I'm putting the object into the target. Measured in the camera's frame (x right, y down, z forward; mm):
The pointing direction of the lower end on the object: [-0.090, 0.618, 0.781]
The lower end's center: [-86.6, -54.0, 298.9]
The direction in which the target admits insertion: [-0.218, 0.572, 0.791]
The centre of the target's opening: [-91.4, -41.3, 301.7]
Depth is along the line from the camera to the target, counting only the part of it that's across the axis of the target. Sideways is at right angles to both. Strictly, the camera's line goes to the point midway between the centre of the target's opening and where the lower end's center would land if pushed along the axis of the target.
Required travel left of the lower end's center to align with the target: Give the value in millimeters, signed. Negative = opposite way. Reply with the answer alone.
4.2
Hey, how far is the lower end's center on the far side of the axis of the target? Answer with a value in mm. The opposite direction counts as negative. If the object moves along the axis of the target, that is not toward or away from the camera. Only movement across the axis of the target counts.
8.1
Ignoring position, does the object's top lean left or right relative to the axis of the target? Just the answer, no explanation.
left
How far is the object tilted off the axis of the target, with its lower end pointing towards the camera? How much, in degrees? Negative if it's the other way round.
4
